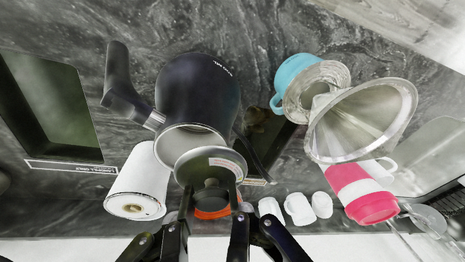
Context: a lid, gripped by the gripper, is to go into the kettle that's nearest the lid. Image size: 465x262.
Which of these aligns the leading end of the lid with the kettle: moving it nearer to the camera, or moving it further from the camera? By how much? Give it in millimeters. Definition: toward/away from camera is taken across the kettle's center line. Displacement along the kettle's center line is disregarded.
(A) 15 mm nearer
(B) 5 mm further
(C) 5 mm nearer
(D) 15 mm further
A
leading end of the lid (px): (211, 164)
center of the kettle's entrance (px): (192, 153)
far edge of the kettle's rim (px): (192, 174)
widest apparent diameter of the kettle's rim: 71 px
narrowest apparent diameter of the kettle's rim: 48 px
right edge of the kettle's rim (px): (226, 154)
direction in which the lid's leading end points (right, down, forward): [-0.10, -0.62, 0.78]
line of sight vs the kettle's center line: 46.4°
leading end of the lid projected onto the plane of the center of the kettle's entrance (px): (211, 162)
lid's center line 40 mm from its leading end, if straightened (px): (211, 196)
